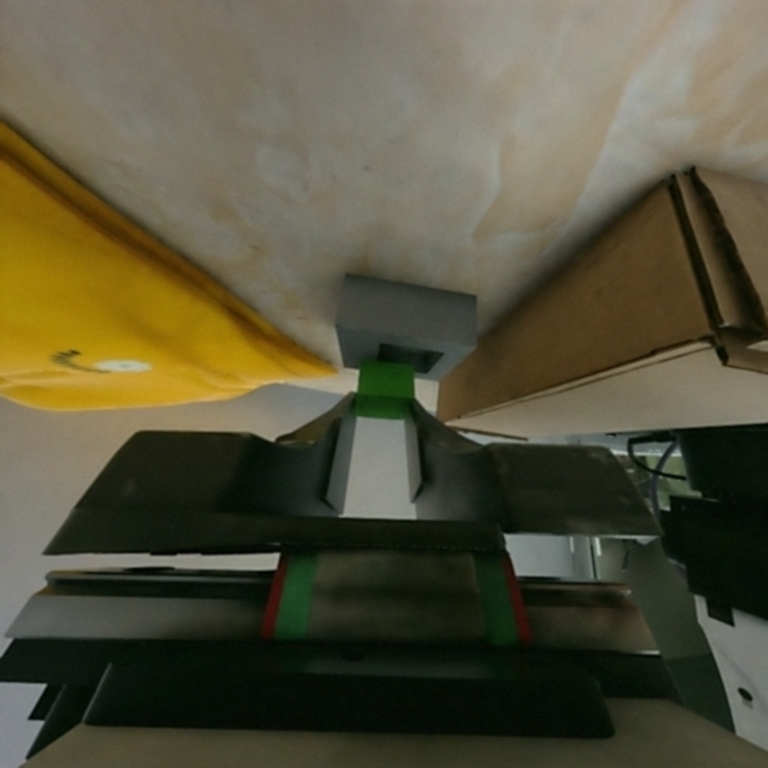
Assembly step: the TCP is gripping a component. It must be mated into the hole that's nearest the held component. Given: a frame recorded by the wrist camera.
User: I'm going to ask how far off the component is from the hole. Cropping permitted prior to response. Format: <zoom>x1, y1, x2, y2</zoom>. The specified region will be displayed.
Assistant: <zoom>300, 270, 490, 460</zoom>
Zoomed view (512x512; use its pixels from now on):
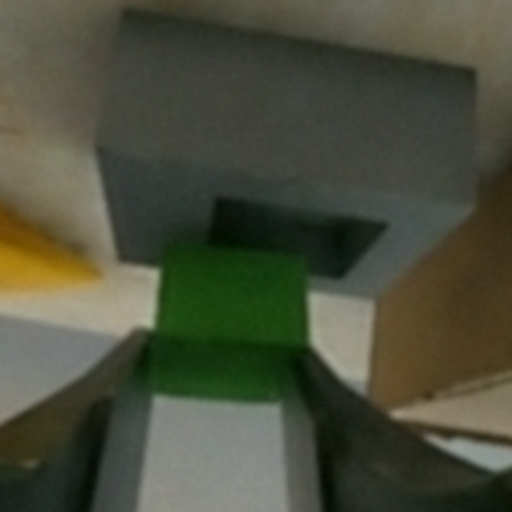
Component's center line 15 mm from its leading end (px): [223, 343]
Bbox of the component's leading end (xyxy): [154, 240, 307, 326]
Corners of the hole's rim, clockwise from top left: [214, 195], [392, 223], [342, 281], [203, 260]
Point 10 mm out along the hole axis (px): [282, 287]
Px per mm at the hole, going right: 4.7
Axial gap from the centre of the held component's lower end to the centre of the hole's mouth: 6 mm
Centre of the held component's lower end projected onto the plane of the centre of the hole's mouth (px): [227, 264]

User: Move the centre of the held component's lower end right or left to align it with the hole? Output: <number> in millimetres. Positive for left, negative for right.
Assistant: -13

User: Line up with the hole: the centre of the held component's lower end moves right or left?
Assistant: Right

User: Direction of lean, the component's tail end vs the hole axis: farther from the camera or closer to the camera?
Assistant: Closer

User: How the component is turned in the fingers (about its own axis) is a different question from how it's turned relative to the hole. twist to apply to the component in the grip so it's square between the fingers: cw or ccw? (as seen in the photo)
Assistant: ccw

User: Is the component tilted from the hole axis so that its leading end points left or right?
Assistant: Left

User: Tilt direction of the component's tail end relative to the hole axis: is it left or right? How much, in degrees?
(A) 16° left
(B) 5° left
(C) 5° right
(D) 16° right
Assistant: C

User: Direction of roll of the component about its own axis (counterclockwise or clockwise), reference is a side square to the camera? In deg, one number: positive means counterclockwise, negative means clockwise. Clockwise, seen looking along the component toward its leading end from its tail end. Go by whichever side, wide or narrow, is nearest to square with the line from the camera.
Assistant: -8

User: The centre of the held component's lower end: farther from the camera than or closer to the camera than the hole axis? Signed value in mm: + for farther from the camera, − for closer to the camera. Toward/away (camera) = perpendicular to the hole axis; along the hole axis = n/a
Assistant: 16

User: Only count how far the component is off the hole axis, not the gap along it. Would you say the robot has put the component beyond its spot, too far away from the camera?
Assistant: Yes

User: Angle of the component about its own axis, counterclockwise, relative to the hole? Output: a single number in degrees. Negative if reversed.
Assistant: -2
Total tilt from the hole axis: 15°
